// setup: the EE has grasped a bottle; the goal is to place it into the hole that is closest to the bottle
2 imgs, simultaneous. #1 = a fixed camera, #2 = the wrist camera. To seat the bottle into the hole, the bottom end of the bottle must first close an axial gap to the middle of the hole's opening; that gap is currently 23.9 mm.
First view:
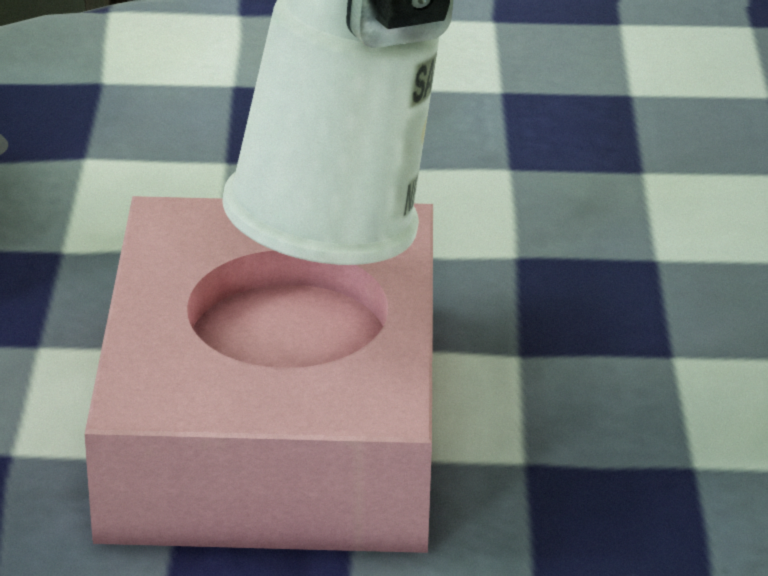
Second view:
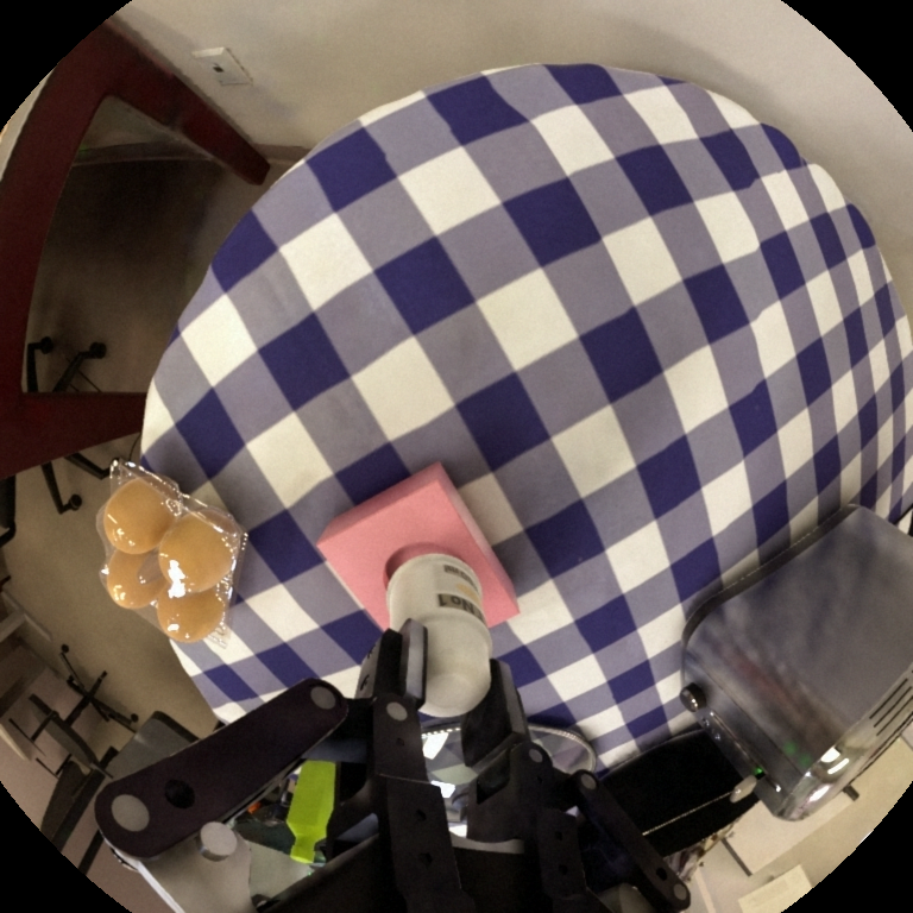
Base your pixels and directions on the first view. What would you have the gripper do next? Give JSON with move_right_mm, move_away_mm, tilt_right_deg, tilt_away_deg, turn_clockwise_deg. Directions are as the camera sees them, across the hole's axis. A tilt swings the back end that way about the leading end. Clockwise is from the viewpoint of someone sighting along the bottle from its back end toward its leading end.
{"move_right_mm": -7.4, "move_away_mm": -2.3, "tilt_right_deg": -10, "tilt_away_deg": -6, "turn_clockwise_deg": 0}
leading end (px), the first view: [319, 216]
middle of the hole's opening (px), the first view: [287, 306]
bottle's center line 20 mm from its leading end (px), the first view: [334, 139]
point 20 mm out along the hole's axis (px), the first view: [287, 236]
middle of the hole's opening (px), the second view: [426, 579]
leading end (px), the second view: [434, 597]
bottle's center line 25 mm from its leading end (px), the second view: [437, 622]
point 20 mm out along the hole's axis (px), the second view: [424, 601]
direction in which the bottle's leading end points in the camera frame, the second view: [-0.11, -0.09, 0.99]
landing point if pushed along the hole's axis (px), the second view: [435, 570]
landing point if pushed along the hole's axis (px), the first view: [319, 300]
